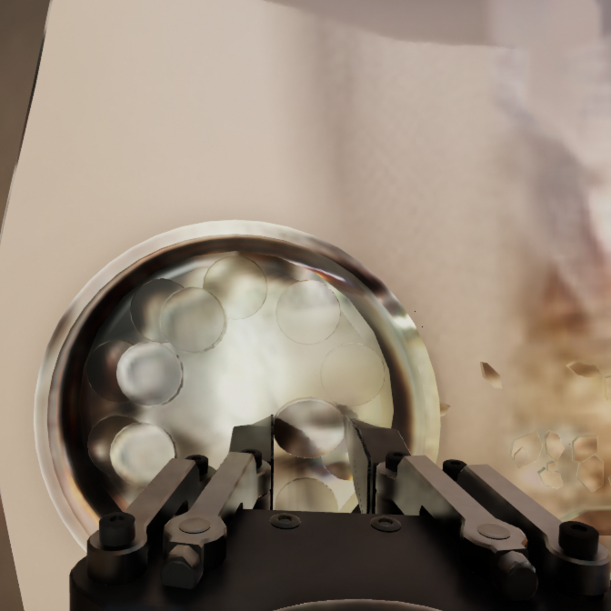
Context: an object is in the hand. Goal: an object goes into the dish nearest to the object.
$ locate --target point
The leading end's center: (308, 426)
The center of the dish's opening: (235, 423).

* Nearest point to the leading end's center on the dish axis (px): (232, 436)
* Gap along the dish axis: 15 mm
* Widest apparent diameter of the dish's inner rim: 379 px
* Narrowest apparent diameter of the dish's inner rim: 369 px
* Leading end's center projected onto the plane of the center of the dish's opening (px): (306, 413)
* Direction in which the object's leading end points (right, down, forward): [0.02, -0.41, 0.91]
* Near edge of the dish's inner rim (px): (245, 234)
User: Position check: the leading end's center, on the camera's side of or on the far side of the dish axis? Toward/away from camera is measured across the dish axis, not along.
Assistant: Camera's side
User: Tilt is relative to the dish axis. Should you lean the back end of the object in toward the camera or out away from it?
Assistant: toward
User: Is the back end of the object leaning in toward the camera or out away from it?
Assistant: away
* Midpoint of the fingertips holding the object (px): (308, 422)
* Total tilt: 21°
